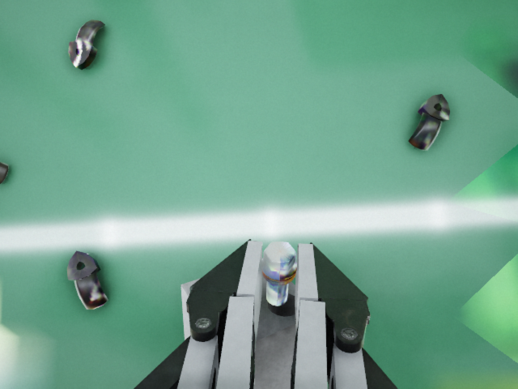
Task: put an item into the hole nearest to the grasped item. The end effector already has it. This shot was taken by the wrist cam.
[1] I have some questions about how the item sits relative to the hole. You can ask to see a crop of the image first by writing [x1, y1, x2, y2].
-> [200, 190, 350, 340]
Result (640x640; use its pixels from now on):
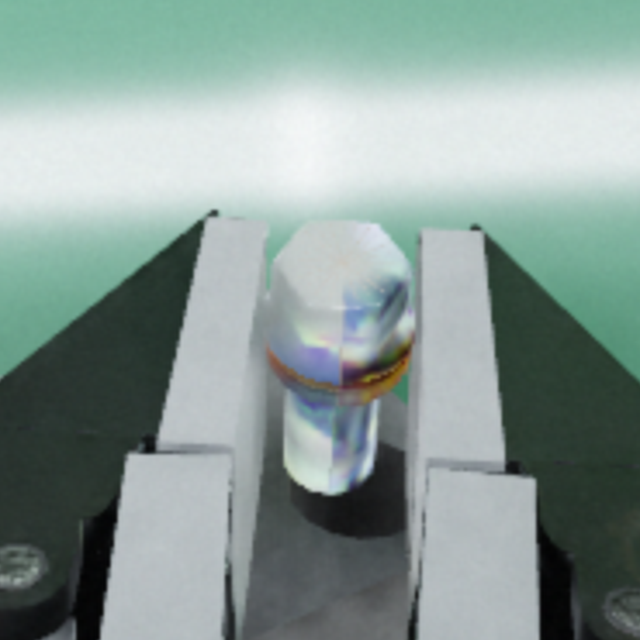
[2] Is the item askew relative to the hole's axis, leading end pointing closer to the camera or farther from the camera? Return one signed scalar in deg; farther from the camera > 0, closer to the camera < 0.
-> 13
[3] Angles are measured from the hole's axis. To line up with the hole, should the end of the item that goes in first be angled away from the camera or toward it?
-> toward
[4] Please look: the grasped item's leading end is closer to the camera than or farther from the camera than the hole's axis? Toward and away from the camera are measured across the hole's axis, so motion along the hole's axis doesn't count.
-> Farther
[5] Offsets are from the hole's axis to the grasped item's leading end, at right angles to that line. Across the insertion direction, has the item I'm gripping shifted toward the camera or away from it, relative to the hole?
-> It has shifted away from the camera.
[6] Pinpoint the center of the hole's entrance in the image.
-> [360, 486]
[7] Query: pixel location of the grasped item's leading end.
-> [328, 460]
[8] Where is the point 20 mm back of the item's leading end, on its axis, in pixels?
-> [337, 337]
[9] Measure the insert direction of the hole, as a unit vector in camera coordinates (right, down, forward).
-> [-0.03, 0.90, 0.43]
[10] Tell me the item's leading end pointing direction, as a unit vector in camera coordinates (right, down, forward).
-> [-0.01, 0.78, 0.62]
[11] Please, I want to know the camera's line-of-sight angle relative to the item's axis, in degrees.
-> 37
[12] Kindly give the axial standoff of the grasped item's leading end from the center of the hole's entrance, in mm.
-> 2
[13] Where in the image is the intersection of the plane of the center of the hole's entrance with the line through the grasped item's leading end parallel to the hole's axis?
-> [327, 471]
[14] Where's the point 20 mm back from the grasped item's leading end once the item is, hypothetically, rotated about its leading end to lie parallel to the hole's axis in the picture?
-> [339, 307]
